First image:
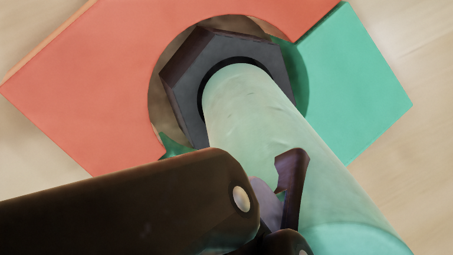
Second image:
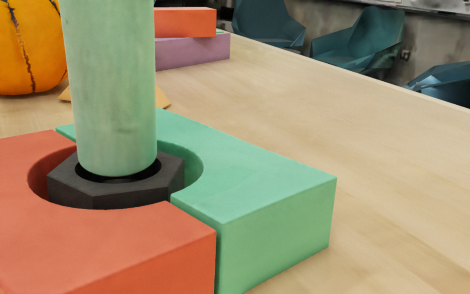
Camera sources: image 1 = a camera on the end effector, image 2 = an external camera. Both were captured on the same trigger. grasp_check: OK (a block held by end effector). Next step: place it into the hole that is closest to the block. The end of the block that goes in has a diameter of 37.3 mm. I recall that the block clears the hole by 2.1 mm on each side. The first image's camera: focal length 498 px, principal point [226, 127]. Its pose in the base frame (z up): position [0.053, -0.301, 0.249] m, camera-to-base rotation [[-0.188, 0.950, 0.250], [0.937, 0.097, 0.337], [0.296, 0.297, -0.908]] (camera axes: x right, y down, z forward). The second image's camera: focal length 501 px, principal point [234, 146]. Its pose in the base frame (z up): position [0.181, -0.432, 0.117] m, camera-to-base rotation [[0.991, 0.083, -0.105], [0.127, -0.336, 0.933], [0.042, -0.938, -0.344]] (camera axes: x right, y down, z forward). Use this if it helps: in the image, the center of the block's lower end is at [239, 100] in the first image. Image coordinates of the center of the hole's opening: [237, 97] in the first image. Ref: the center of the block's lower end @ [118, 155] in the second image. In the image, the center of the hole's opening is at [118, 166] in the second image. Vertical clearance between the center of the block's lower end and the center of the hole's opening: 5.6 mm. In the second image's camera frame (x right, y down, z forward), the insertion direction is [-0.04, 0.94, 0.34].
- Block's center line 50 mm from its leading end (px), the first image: [255, 134]
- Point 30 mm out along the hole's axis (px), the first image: [258, 114]
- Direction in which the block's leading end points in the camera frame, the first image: [-0.10, -0.31, 0.94]
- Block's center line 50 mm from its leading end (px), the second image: [110, 58]
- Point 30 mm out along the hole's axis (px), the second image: [116, 106]
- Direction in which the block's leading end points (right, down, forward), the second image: [-0.06, 0.85, 0.53]
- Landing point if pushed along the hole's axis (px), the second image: [118, 166]
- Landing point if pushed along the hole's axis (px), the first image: [236, 97]

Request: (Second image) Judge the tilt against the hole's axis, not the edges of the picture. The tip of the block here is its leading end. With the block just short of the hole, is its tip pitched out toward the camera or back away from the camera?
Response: Back away from the camera

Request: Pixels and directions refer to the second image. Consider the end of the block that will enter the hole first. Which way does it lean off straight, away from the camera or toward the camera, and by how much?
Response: Away from the camera, 11.6°

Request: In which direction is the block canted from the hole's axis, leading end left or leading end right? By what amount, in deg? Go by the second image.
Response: Right, 1.6°
